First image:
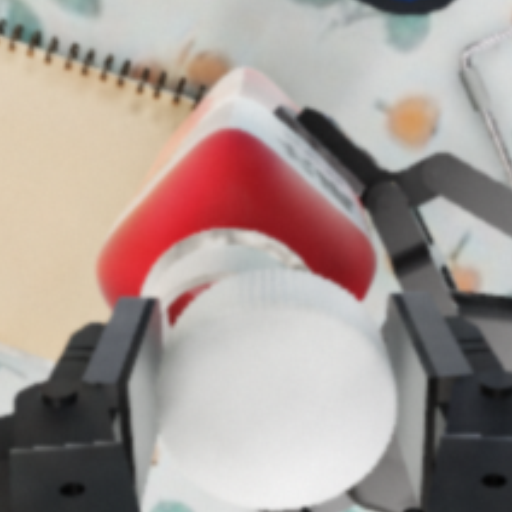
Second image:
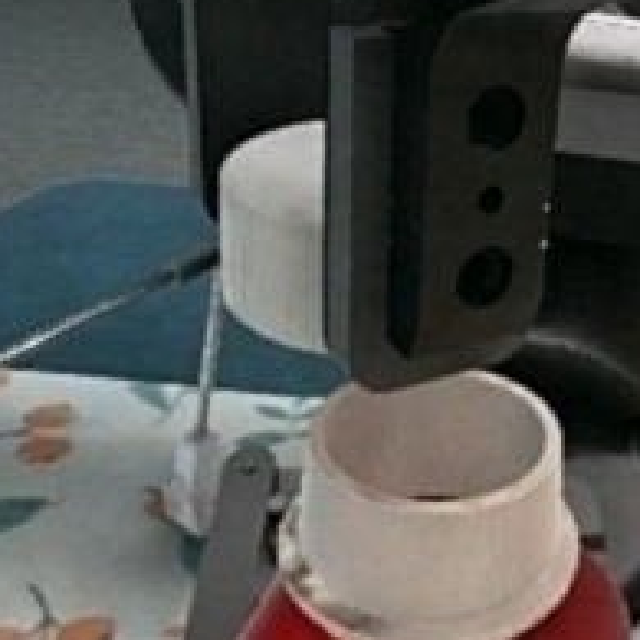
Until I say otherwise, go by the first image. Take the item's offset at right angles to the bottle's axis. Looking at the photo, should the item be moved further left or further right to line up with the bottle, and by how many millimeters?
Further left, 9.4 mm

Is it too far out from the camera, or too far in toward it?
Too far in toward the camera, 3.8 mm.

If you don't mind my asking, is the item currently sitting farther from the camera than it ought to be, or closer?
closer
